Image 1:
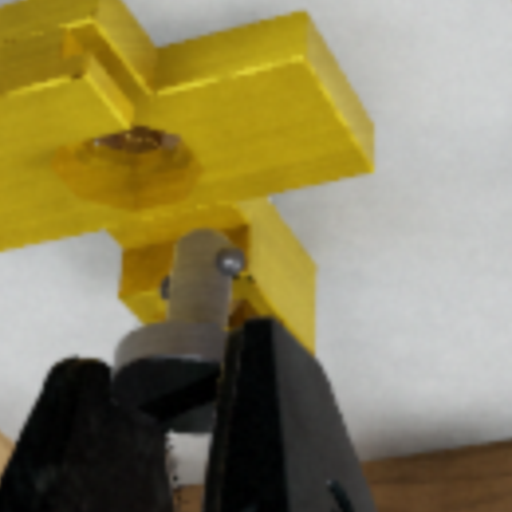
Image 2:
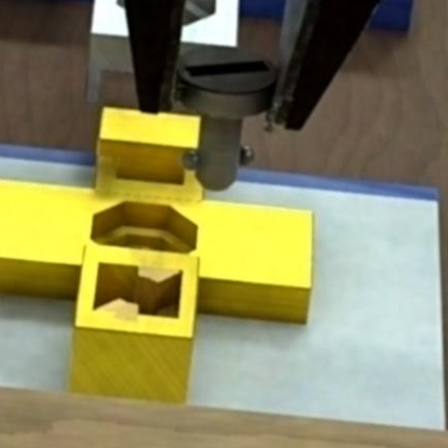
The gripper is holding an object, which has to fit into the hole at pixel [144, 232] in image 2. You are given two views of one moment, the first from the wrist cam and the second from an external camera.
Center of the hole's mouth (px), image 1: (126, 167)
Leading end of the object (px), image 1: (206, 238)
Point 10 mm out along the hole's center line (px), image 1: (117, 248)
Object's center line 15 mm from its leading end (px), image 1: (190, 368)
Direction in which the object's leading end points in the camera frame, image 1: [0.09, -0.78, 0.62]
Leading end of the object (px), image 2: (214, 185)
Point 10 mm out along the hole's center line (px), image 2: (150, 172)
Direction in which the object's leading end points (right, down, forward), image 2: [-0.09, 0.87, 0.48]
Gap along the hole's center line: 9.9 mm
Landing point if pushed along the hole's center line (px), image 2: (208, 244)
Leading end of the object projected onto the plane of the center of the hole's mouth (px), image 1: (211, 157)
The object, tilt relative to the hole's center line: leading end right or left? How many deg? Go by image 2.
0°
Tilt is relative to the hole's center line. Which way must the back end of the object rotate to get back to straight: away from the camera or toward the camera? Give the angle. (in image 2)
Toward the camera, 4°
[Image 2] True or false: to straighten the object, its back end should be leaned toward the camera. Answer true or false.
true
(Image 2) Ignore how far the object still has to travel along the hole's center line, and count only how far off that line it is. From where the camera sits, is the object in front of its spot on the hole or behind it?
in front
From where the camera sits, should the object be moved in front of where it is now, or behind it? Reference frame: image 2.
behind
